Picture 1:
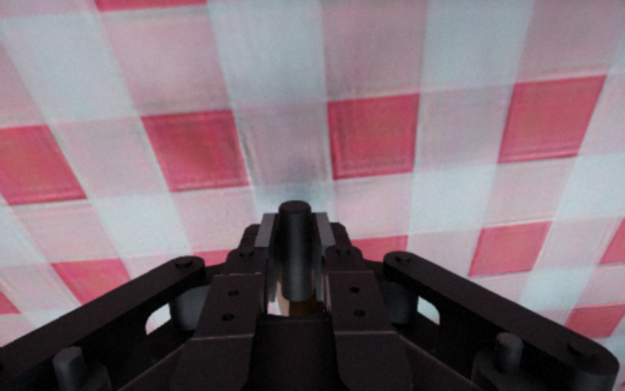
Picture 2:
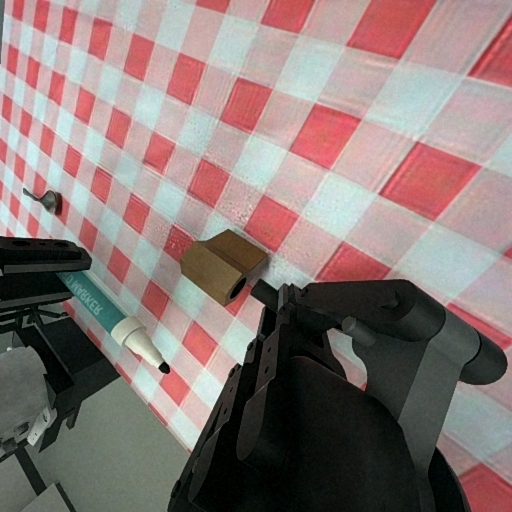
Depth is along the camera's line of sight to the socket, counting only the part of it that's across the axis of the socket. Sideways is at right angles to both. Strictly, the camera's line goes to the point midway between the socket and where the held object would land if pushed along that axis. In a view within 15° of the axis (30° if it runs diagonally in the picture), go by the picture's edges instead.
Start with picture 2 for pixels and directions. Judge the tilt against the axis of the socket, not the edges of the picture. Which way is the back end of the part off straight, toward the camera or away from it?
Away from the camera, by 16°.
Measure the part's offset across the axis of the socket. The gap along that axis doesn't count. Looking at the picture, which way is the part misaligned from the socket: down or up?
Up
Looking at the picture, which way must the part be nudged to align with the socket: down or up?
Down
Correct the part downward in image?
Yes
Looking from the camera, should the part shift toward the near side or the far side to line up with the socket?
Far side
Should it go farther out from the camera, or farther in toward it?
Farther out from the camera, 4.8 mm.
